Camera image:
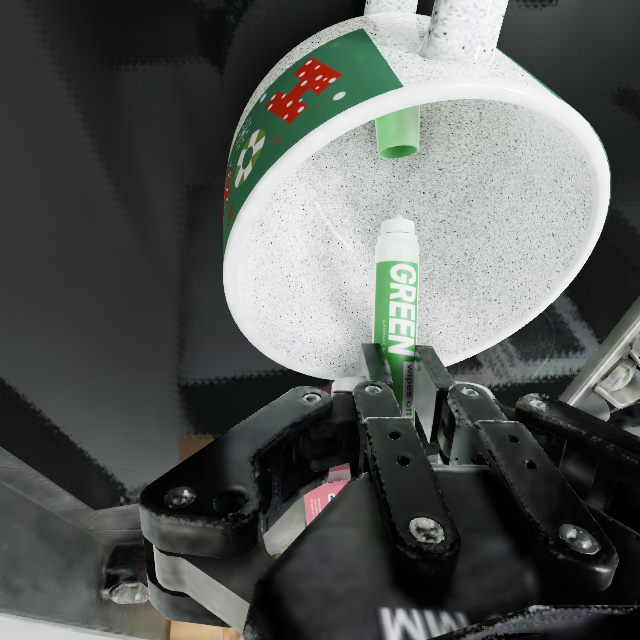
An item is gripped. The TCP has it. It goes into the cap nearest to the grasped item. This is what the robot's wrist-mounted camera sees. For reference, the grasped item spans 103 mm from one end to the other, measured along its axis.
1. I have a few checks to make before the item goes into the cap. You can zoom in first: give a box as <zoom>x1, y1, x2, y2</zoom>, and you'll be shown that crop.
<zoom>250, 100, 500, 350</zoom>
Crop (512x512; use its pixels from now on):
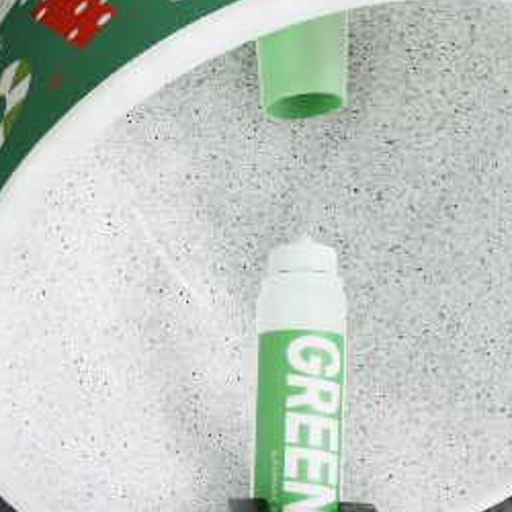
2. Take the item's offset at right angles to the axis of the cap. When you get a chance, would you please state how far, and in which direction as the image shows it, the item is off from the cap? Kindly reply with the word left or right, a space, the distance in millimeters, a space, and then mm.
left 1.2 mm
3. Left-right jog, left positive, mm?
-1.2 mm
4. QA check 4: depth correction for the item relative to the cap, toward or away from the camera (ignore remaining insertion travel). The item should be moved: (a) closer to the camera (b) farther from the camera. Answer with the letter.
a
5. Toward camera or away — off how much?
8.4 mm away from the camera.
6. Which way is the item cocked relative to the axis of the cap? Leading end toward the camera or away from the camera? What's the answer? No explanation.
away
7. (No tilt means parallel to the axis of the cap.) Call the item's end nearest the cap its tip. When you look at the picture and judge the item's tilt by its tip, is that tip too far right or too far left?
The tip is too far right.
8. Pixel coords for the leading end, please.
(303, 234)
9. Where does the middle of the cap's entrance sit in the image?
(304, 106)
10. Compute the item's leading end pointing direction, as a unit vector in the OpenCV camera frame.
[0.04, -1.00, 0.05]
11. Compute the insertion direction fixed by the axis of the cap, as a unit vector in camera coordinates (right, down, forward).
[-0.05, -1.00, -0.05]
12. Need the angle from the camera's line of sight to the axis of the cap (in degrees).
72 deg
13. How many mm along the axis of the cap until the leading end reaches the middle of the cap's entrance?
22.7 mm
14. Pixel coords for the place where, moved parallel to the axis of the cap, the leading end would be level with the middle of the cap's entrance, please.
(298, 120)
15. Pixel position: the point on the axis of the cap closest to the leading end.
(308, 226)
